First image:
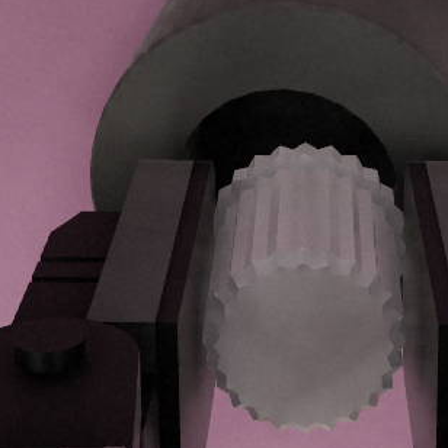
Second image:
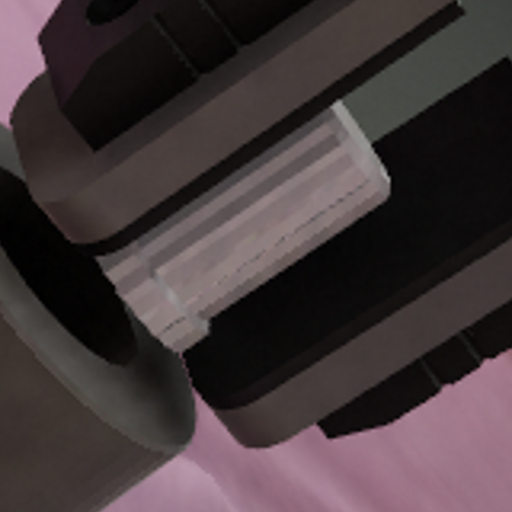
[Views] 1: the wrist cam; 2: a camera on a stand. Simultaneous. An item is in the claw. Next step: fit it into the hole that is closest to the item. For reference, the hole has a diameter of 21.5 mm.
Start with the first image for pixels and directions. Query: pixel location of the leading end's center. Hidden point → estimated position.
(306, 236)

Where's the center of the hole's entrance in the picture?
(285, 194)

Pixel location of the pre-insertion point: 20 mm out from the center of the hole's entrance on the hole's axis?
(257, 293)

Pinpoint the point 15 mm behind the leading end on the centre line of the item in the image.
(304, 303)

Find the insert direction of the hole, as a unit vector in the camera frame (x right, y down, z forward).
[0.13, -0.33, 0.94]

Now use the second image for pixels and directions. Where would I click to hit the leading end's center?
(119, 263)

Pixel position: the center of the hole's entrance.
(57, 264)

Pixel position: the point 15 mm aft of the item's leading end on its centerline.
(261, 166)

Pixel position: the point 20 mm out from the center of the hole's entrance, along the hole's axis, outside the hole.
(234, 128)

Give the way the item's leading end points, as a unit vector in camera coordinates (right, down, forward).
[-0.80, 0.57, 0.16]

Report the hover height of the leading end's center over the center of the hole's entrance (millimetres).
4.7

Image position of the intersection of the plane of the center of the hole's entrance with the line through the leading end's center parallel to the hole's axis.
(78, 294)

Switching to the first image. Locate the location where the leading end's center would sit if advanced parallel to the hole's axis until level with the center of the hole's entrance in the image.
(311, 214)

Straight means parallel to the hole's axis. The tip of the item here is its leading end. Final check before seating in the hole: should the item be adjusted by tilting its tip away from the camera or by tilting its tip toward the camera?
It should be adjusted by tilting its tip 5° toward the camera.

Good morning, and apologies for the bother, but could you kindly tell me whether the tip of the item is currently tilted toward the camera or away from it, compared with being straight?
Away

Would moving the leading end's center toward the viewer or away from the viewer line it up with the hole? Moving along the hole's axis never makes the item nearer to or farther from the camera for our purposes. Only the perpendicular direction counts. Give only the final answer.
Toward

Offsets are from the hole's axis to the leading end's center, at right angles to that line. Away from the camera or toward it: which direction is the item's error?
Away from the camera.

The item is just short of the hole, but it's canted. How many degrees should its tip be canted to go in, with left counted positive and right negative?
-5°

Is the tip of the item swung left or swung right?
It's swung left.

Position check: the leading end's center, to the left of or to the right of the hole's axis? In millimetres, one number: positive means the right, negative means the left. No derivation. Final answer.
2.9
